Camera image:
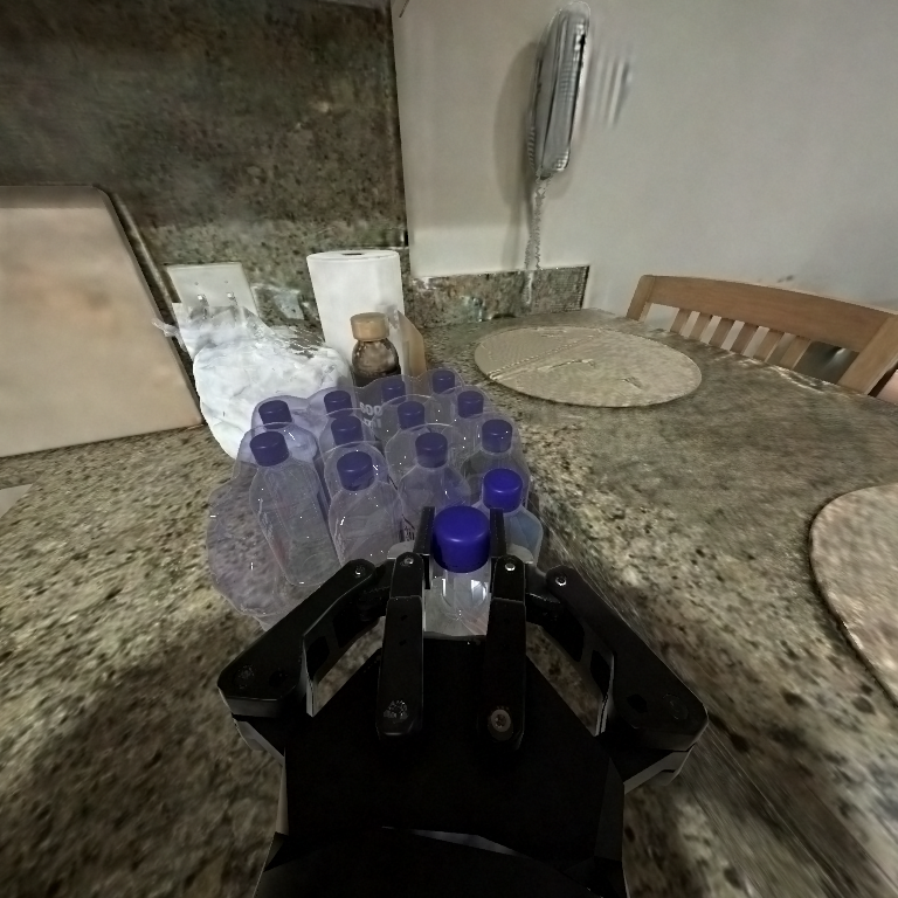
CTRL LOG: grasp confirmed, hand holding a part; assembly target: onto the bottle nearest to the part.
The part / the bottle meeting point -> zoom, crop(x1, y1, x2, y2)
crop(400, 470, 520, 590)
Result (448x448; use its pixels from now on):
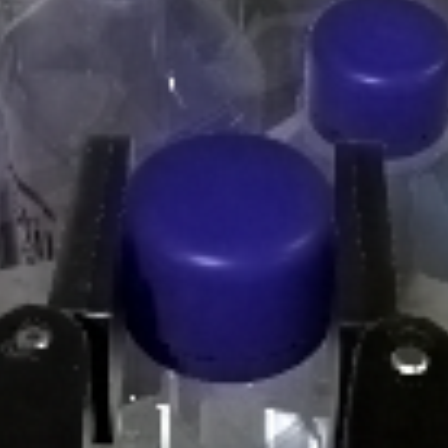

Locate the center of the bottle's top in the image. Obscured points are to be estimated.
(238, 383)

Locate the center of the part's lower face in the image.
(227, 303)

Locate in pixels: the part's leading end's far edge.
(228, 233)

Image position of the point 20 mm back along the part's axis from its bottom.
(229, 188)

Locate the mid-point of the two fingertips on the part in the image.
(230, 196)

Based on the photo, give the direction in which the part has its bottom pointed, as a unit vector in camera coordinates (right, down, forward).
[0.00, 0.89, 0.45]

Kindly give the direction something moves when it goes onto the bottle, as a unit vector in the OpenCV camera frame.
[0.02, 0.82, 0.58]

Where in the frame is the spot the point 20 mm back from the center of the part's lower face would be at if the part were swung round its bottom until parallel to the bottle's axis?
(227, 204)

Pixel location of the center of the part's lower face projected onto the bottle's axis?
(239, 305)

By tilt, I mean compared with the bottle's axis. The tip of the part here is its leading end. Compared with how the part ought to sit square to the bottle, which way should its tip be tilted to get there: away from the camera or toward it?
Away from the camera

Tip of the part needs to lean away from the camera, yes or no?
Yes

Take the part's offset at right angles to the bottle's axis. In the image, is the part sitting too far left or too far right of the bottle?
Left

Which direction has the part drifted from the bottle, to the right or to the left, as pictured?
It has drifted to the left.

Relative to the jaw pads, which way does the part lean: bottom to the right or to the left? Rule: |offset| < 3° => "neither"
neither
